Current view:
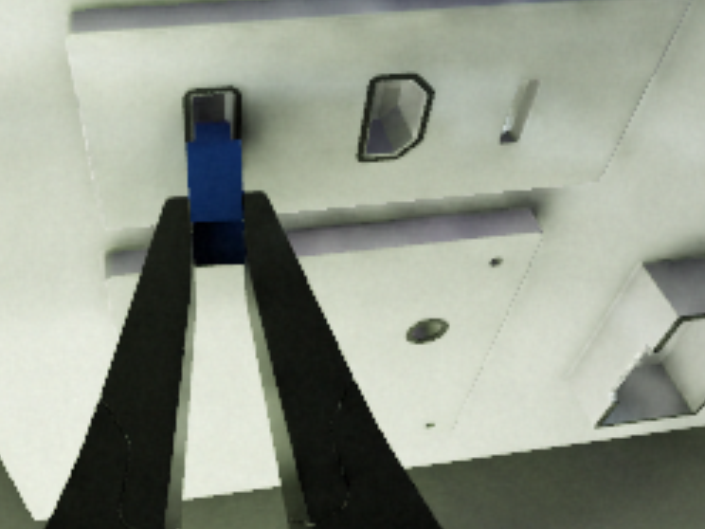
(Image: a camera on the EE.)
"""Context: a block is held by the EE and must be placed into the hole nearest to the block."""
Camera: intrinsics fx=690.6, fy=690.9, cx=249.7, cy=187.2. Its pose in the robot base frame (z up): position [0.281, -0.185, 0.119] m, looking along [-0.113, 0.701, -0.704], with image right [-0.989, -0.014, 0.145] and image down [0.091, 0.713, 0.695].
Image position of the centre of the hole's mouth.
[213, 135]
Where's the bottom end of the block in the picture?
[213, 161]
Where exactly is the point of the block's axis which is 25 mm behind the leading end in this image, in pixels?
[217, 241]
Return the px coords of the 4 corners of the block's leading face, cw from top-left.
[194, 121], [229, 120], [230, 197], [198, 199]
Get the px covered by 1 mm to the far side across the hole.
3.9
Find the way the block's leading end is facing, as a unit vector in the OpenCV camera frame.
[-0.07, -0.56, 0.82]
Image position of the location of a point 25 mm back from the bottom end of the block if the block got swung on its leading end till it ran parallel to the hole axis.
[229, 258]
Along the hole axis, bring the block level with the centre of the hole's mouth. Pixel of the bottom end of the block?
[211, 149]
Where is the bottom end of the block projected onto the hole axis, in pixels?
[215, 147]
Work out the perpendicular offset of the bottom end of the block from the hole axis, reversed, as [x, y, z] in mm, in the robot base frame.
[-0.4, -3.5, 0.0]
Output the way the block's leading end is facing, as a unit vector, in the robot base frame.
[-0.07, 0.18, -0.98]
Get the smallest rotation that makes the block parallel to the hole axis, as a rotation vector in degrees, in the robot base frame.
[-10, -4, 0]
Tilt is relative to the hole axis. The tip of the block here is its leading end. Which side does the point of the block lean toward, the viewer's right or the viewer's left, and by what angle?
The viewer's right, 3°
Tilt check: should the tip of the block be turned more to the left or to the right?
left
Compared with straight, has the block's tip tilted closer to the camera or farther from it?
Farther from the camera.
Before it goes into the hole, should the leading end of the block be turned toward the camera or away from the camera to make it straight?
toward
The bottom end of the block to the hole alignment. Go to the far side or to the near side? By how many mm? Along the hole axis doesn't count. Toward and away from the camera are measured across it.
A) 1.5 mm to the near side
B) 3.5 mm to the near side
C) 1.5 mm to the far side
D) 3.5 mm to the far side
B
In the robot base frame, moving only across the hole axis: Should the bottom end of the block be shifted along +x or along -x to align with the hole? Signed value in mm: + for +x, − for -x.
-0.4
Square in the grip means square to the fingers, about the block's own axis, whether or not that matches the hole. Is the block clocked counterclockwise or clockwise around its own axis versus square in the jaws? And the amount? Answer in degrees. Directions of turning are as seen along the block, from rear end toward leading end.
clockwise, 1°
